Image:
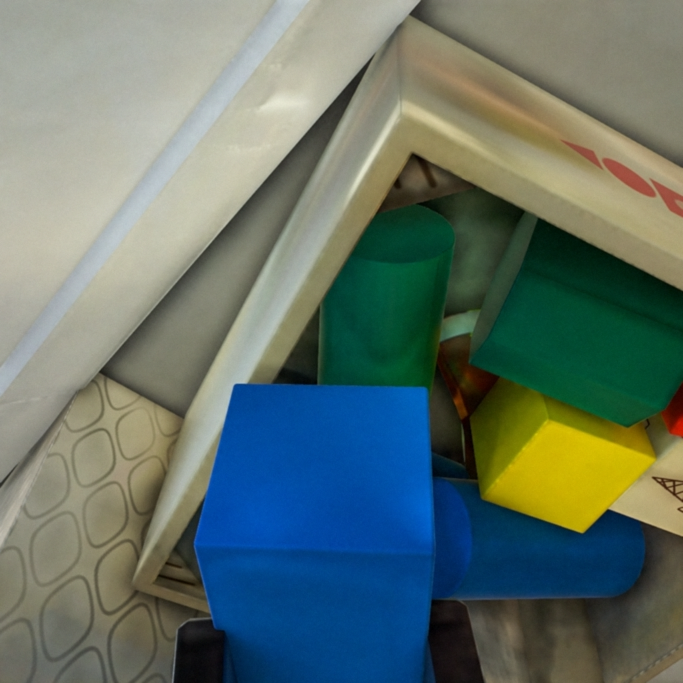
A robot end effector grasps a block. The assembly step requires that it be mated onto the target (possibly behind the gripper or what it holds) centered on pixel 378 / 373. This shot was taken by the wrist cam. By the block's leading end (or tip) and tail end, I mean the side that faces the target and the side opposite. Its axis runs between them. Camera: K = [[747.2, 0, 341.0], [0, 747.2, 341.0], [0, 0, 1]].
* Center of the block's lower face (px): (335, 508)
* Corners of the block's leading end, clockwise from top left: (233, 381), (428, 385), (414, 605), (267, 599)
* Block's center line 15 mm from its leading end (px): (330, 585)
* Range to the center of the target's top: 17.1 cm
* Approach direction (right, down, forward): [0.04, -0.60, 0.80]
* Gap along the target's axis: 4.64 cm
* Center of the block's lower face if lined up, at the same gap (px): (378, 539)
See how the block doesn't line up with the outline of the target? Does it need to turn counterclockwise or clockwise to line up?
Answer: clockwise
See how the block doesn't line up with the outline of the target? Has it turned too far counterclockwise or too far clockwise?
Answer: counterclockwise
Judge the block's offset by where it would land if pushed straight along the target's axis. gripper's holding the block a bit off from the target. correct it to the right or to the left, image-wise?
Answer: to the right
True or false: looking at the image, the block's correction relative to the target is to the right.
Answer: True
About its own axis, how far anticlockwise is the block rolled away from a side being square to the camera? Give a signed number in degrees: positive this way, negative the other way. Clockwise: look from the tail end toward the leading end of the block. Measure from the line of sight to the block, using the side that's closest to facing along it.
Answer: 5
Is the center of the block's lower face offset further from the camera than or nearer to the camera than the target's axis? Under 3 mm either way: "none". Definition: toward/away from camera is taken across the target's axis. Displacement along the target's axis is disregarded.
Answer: Nearer
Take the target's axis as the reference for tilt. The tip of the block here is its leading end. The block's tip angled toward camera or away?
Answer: toward
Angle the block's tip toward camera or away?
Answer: away
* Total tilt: 2°
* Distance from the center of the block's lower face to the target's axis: 1.09 cm
